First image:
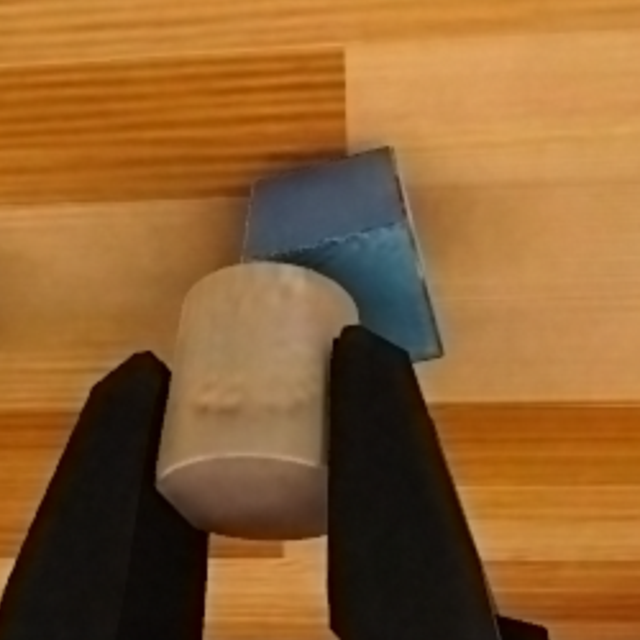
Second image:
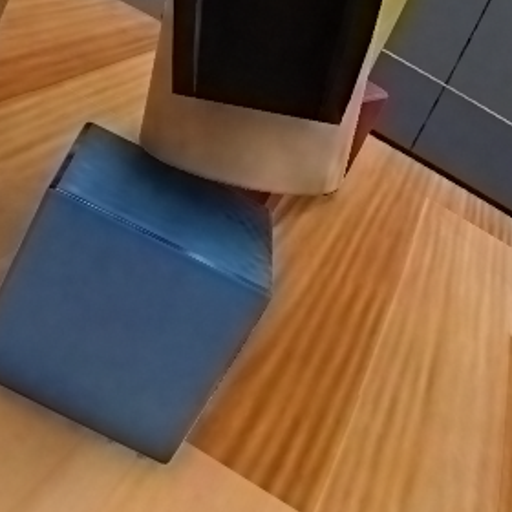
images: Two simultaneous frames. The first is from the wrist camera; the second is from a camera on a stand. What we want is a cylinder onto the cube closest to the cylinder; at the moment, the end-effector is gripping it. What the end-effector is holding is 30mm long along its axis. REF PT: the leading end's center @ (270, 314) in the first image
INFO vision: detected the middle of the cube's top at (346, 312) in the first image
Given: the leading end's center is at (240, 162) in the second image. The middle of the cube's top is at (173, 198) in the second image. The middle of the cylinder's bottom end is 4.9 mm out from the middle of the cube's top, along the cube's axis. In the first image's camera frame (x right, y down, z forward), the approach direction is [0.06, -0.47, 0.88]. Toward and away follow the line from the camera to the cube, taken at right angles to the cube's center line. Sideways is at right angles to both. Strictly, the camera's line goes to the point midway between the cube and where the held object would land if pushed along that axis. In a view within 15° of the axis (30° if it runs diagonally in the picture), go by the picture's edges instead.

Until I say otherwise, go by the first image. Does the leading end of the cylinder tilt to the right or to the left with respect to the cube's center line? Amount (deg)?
Right, 1.1°

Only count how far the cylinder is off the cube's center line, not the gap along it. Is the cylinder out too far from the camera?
No

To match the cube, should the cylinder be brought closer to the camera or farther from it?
Farther

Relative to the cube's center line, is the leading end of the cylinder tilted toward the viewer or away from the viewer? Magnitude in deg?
Toward, 15.0°

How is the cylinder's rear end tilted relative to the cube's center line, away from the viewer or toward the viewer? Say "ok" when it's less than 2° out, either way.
Away

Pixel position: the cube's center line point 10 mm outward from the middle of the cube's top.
(349, 353)

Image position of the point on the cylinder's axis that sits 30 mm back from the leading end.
(259, 500)

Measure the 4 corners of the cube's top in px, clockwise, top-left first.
(237, 262), (410, 221), (448, 359), (290, 390)

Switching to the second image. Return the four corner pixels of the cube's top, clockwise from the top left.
(86, 117), (276, 210), (276, 296), (46, 184)

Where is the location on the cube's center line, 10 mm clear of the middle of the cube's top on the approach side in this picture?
(206, 133)

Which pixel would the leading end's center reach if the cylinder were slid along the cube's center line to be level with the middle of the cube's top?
(224, 192)

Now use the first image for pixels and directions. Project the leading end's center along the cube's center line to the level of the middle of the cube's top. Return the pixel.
(271, 295)

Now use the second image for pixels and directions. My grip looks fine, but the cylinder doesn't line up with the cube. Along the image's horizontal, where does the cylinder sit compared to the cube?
To the right of it.

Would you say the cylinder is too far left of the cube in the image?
No
